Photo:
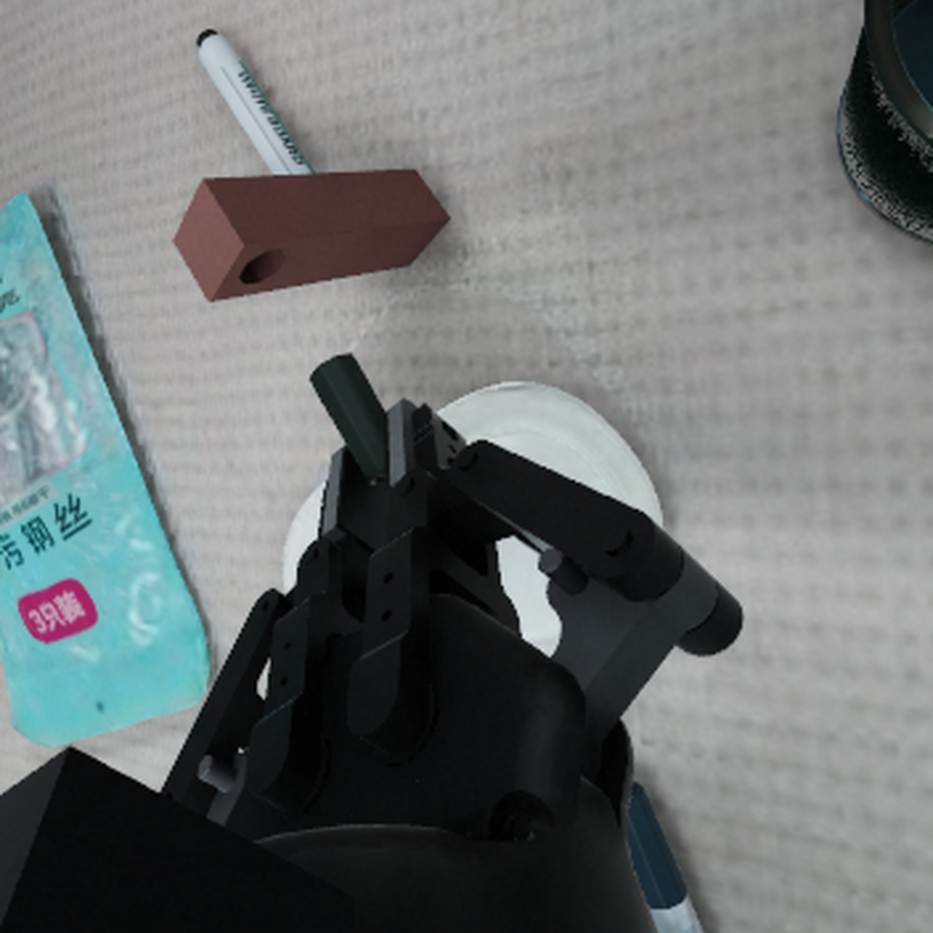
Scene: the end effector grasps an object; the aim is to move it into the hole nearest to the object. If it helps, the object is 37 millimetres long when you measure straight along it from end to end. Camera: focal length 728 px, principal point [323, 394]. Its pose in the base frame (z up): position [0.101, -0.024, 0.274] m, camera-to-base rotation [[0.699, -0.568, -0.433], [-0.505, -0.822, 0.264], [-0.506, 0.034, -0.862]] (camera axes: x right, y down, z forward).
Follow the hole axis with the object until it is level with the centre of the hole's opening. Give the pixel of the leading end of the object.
[266, 264]
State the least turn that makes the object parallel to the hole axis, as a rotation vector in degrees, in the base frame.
[7, 0, -1]
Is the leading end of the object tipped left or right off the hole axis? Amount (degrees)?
right, 2°
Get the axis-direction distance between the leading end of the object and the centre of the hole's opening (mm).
40 mm
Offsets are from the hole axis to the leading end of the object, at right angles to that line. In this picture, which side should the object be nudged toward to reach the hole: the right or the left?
It should be nudged toward the left.
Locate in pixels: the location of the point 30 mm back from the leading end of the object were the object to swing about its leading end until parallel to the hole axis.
[385, 453]
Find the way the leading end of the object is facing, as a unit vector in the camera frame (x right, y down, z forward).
[-0.45, -0.81, 0.37]
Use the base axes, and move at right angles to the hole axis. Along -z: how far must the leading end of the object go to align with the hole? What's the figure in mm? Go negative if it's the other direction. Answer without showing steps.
0
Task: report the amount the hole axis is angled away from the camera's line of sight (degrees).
64°
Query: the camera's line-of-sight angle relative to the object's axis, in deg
67°
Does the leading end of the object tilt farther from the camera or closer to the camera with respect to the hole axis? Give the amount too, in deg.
farther, 7°
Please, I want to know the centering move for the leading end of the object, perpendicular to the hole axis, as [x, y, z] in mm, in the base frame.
[-1.6, 0.0, 0.2]
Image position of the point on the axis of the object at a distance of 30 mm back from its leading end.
[380, 453]
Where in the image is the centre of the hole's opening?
[263, 267]
